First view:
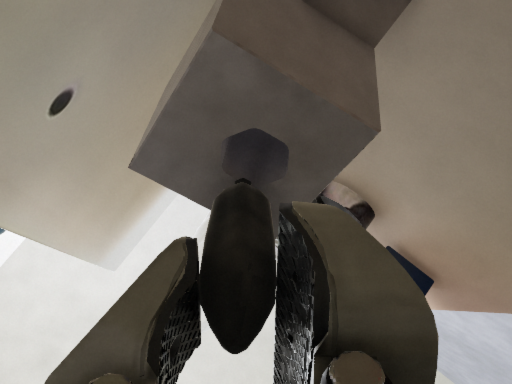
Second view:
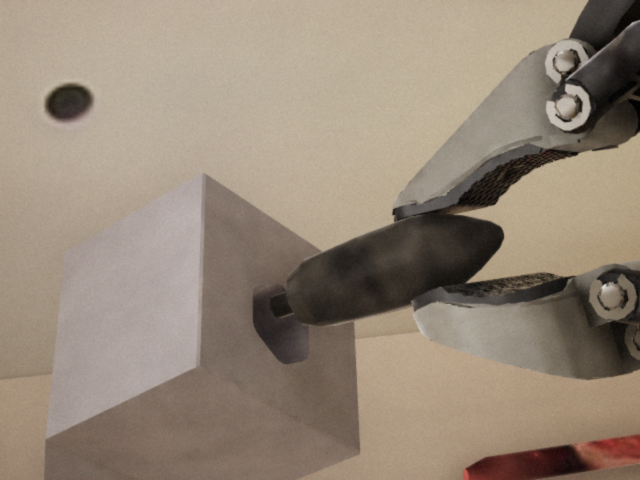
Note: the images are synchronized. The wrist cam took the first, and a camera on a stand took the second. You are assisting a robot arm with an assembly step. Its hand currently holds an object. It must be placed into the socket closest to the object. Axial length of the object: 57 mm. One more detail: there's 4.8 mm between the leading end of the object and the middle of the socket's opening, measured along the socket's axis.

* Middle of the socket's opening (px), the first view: (254, 158)
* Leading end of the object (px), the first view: (243, 185)
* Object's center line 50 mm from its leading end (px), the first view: (236, 323)
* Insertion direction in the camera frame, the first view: [0.12, -0.66, 0.75]
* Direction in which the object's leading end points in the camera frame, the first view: [0.01, -0.61, 0.79]
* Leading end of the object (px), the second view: (276, 307)
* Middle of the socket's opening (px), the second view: (281, 323)
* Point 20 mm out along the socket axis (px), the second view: (348, 291)
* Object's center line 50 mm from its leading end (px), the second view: (471, 242)
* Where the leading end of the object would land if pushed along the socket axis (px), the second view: (261, 314)
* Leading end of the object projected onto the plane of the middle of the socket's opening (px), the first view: (245, 175)

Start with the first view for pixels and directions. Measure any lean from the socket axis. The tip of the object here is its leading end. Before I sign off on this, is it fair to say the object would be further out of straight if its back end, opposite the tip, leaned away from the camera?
No

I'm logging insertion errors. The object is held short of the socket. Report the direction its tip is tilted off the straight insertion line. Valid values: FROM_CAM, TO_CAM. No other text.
FROM_CAM

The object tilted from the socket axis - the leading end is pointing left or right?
Left

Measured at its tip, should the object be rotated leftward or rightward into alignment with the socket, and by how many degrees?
Rightward, 6°

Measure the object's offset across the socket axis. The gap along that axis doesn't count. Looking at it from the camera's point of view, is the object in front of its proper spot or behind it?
behind

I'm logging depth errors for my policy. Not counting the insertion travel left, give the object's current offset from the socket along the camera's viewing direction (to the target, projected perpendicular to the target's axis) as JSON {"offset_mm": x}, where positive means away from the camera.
{"offset_mm": 6.9}

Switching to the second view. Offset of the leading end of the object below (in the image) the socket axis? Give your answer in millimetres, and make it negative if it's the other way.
-3.8

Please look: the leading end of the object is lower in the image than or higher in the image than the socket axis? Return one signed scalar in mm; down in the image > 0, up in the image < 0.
-3.8
